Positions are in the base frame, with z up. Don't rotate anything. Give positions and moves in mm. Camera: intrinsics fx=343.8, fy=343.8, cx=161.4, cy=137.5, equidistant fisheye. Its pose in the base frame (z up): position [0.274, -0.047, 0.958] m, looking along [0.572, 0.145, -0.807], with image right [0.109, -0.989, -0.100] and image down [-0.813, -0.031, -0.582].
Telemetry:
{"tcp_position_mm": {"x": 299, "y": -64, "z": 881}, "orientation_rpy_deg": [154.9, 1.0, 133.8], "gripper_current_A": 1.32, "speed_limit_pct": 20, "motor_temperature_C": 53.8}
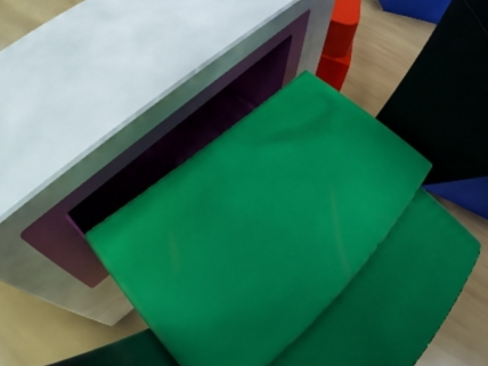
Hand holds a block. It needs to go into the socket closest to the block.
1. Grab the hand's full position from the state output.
{"x": 299, "y": -64, "z": 881}
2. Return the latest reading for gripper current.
1.32 A
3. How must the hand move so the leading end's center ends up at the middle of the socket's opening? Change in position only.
{"x": 5, "y": 3, "z": 4}
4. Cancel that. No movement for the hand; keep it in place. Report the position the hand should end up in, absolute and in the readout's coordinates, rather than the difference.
{"x": 299, "y": -64, "z": 881}
